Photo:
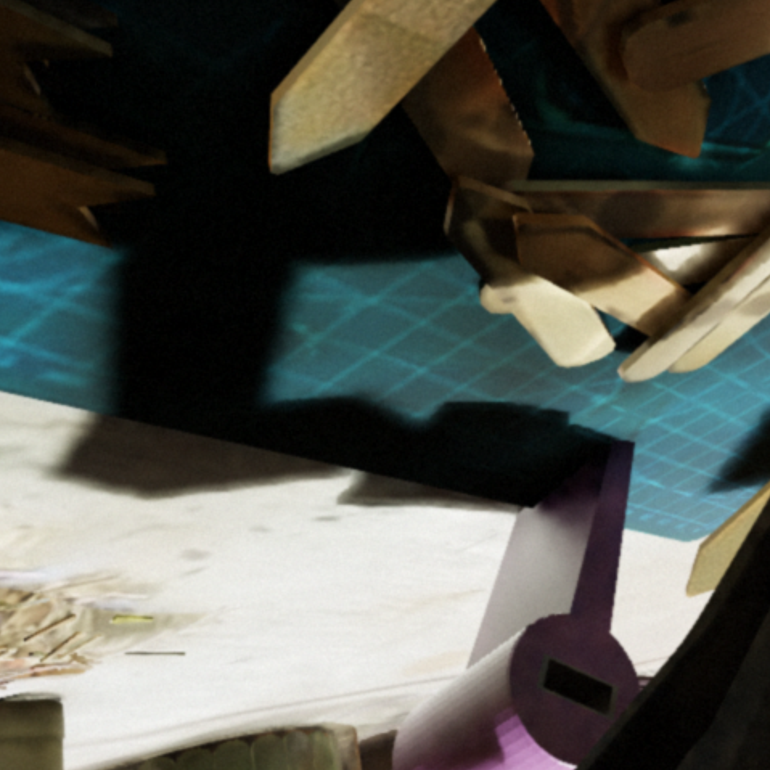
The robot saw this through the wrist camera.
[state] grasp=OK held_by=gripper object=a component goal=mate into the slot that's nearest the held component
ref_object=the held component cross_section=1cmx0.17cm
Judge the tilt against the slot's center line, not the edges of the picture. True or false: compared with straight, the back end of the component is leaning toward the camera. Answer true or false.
false
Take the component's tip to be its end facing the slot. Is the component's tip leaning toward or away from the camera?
It's leaning toward the camera.
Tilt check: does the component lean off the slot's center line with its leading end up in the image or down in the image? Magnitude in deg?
7.1° down
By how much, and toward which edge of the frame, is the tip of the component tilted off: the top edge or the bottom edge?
7.1° toward the bottom edge
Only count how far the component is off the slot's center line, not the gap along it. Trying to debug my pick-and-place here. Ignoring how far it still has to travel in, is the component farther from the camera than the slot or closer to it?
Farther
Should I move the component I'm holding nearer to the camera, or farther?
I should move it nearer.
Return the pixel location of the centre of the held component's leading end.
[687, 593]
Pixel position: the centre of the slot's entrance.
[578, 687]
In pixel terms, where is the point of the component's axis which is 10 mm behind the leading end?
[726, 558]
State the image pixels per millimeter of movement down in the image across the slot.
5.6
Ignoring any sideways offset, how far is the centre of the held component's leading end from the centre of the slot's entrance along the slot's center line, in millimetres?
30.8 mm
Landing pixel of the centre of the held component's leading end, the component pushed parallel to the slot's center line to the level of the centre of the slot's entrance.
[581, 661]
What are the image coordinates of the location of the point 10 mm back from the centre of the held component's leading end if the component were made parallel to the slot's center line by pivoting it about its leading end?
[726, 567]
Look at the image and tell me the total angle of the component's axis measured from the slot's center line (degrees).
10.8
